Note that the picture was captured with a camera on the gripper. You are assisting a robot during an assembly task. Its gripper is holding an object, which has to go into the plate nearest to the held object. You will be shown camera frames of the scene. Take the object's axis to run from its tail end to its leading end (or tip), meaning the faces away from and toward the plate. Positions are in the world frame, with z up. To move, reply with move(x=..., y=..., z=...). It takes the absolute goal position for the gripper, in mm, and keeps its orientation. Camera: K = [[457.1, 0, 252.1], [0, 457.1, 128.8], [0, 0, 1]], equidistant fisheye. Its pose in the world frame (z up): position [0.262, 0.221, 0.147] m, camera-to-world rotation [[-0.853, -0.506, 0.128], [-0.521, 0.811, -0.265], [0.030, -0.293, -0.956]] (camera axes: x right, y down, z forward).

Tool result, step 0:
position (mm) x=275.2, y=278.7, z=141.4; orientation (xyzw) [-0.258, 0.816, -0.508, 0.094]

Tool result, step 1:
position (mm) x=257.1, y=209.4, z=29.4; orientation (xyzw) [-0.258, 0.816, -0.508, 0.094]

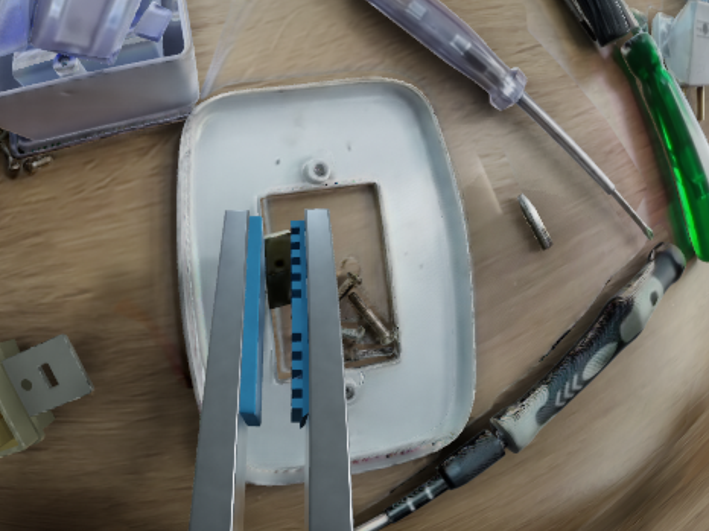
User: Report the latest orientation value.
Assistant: [-0.258, 0.816, -0.508, 0.094]
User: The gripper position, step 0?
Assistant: x=275.2, y=278.7, z=141.4
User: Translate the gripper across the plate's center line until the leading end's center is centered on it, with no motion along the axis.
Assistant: move(x=239.1, y=204.0, z=29.4)
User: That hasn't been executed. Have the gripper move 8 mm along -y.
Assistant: move(x=257.1, y=201.4, z=29.4)
